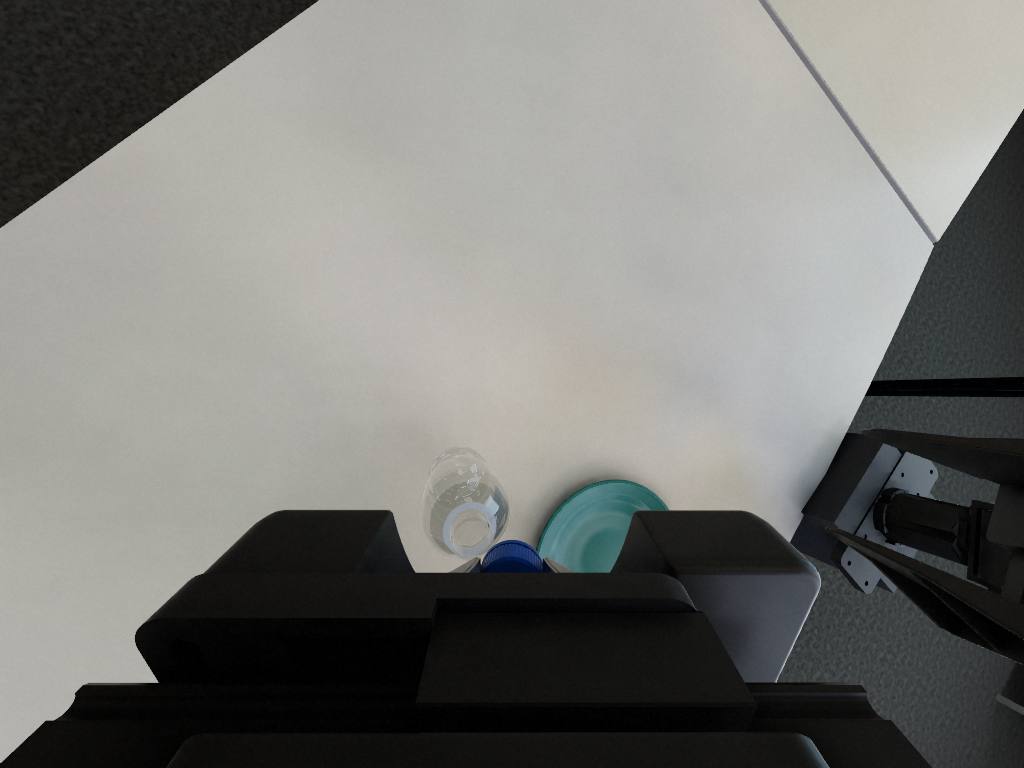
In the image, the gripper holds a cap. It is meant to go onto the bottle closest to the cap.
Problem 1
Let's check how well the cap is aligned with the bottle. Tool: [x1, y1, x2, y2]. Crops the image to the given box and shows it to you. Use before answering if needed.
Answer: [410, 480, 560, 630]
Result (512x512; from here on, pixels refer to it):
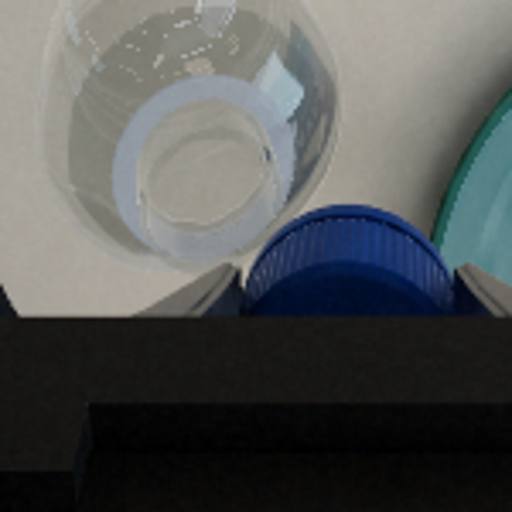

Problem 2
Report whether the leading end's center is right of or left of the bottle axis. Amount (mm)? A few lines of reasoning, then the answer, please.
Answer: Leading end at (349, 312), bottle at (212, 201)
Gap along the axis ≈ 30.4 mm
Pushed straight on, it lands at (307, 207)
Its miss has a component of 89.3 px right
Scale that way ≈ 6.22 px/mm
Offset = 89.3 / 6.22 = 14.4 mm
So: Right, 14.4 mm

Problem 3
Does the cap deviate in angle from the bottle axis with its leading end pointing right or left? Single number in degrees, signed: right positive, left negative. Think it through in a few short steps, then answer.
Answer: Leading end at (349, 312)
10 mm back along its center line: (347, 358)
If it were straight, that would be at (367, 356)
The difference has a component of 19.9 px left
At about 7.93 px/mm, that's 19.9 / 7.93 = 2.5 mm
Its back end leans asin(2.5 / 10) = 14° that way, so its leading end points right
So: 14

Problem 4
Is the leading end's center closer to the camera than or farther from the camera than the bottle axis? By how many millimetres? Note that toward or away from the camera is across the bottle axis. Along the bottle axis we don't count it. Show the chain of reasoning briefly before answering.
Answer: Leading end at (349, 312), bottle at (212, 201)
Gap along the axis ≈ 30.4 mm
Pushed straight on, it lands at (307, 207)
Its miss has a component of 43.1 px farther from the camera
Scale that way ≈ 5.9 px/mm
Offset = 43.1 / 5.9 = 7.3 mm
So: Farther, 7.3 mm

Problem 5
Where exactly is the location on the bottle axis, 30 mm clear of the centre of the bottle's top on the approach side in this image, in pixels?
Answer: (235, 305)

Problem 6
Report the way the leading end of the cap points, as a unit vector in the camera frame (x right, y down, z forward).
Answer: [0.03, 0.01, 1.00]
